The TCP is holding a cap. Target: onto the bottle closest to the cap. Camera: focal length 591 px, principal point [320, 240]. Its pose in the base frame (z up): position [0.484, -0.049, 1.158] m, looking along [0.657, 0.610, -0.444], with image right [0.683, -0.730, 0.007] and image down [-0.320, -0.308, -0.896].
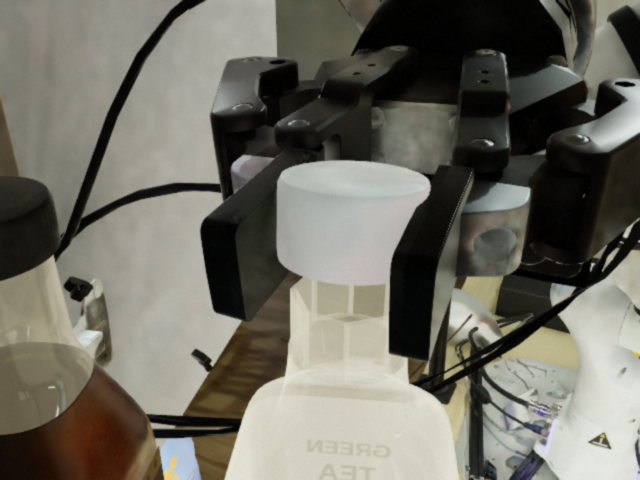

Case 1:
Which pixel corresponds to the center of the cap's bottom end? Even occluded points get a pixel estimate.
[350, 255]
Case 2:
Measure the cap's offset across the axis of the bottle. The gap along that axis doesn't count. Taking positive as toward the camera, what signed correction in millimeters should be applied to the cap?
+2.3 mm
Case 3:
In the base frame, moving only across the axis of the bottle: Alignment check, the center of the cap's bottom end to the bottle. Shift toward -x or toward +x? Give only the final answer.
-x
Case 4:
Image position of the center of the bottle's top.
[350, 292]
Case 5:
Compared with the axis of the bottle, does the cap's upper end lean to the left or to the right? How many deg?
1 degree right
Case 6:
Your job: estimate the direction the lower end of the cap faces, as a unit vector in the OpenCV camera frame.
[-0.03, 0.94, 0.34]
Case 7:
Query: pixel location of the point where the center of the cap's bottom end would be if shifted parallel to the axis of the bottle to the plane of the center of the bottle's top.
[349, 286]
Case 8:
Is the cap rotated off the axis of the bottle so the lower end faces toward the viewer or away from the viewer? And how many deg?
7 degrees toward
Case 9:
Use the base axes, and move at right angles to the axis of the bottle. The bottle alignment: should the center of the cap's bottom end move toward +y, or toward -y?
-y
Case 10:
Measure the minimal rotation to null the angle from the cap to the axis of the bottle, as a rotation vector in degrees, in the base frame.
[3, -6, 0]
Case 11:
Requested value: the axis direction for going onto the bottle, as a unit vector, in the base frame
[0.00, 0.00, -1.00]
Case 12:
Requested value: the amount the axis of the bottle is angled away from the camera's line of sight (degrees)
59
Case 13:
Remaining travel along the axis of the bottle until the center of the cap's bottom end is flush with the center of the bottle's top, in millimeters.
7.4 mm
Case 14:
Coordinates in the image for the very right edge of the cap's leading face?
[424, 259]
